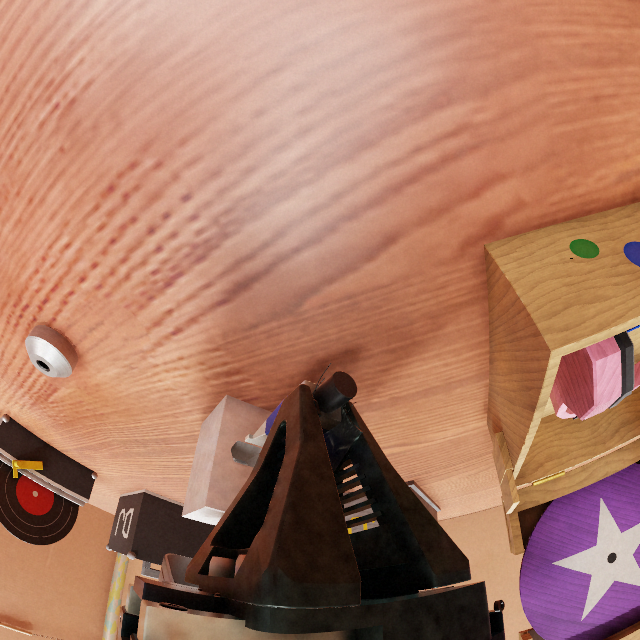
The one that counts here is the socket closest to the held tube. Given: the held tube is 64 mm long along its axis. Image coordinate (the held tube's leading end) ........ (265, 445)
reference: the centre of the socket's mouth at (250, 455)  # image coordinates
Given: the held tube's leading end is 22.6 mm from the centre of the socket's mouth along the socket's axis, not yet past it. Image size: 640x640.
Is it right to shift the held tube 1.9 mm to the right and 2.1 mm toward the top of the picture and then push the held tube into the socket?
Yes. It's already straight, so go ahead.
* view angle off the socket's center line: 30.1 deg
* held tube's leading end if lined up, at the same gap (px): (268, 442)
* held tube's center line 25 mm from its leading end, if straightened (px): (291, 427)
